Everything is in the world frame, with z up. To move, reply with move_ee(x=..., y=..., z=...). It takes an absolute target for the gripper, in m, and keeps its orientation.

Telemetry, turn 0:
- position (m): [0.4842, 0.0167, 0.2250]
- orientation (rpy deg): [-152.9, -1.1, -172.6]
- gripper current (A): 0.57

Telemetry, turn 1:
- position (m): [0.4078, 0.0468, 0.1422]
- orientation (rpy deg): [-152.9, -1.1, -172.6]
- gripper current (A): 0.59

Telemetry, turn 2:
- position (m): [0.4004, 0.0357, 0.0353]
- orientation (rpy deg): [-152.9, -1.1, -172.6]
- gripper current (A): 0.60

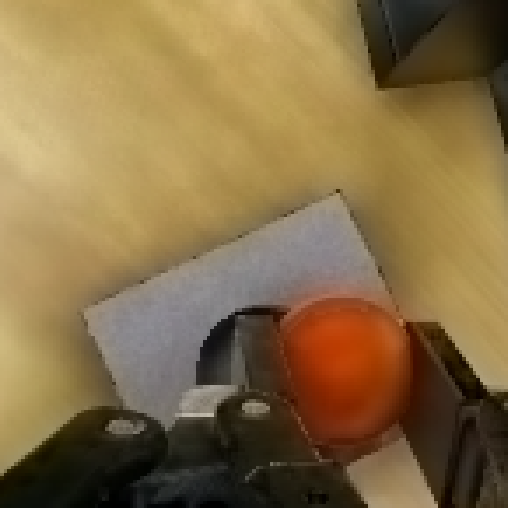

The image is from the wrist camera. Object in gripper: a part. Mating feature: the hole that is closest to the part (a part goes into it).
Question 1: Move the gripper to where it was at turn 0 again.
move_ee(x=0.4842, y=0.0167, z=0.2250)
